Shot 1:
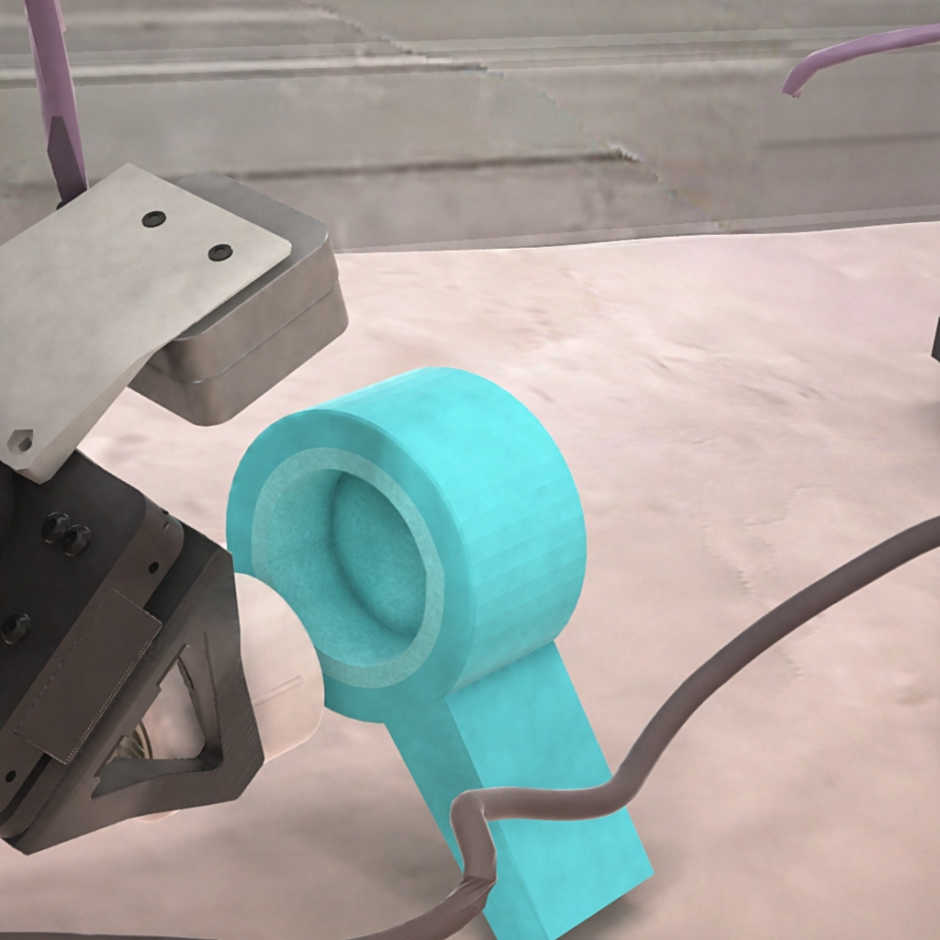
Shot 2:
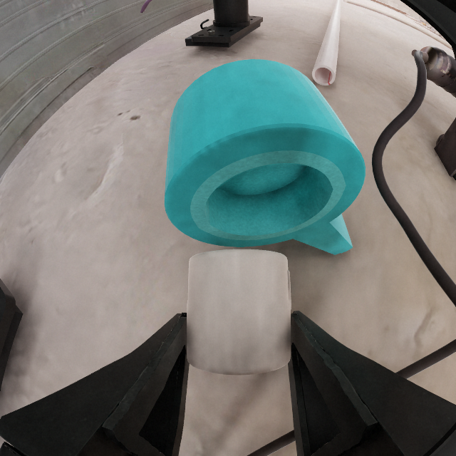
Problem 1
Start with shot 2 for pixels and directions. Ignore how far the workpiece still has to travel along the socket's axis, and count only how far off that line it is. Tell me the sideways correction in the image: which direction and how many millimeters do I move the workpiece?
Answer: Right, 15 mm

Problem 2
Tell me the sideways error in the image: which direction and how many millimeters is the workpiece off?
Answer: Left, 15 mm

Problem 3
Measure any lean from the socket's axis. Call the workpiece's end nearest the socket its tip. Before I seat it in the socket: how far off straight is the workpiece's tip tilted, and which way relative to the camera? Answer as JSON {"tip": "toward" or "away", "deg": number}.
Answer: {"tip": "toward", "deg": 7}

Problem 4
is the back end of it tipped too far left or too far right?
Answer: left

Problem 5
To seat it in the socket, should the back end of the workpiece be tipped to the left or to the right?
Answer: right

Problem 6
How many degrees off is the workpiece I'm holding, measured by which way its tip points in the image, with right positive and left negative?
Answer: 7°

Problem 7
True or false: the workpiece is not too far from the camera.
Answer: False

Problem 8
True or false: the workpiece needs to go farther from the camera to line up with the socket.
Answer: False
